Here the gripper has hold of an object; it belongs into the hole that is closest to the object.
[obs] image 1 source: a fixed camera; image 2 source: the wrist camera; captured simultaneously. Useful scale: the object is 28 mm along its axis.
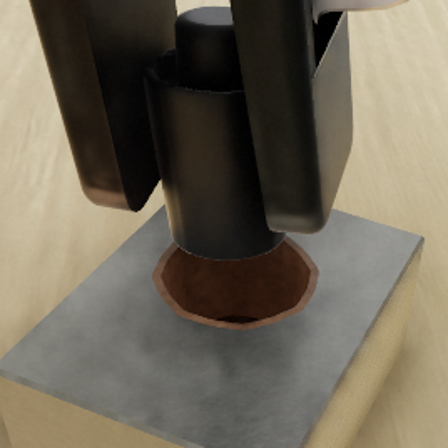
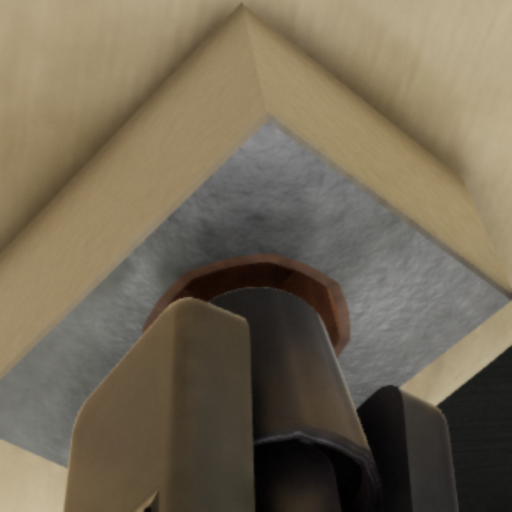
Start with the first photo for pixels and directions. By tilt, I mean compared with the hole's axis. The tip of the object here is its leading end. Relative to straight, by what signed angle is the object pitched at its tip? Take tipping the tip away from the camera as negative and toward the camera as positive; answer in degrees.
+6°
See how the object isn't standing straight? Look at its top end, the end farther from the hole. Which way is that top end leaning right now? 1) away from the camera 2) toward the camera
1
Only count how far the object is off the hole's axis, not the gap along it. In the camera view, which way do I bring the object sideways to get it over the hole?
To the right
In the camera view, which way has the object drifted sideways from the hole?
To the left
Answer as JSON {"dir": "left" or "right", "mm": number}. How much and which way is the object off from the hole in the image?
{"dir": "left", "mm": 1.0}
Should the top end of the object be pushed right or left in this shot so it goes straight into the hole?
Right.
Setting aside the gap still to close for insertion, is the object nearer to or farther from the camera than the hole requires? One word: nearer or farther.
farther
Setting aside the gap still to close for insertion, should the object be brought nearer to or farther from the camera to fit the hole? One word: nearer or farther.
nearer
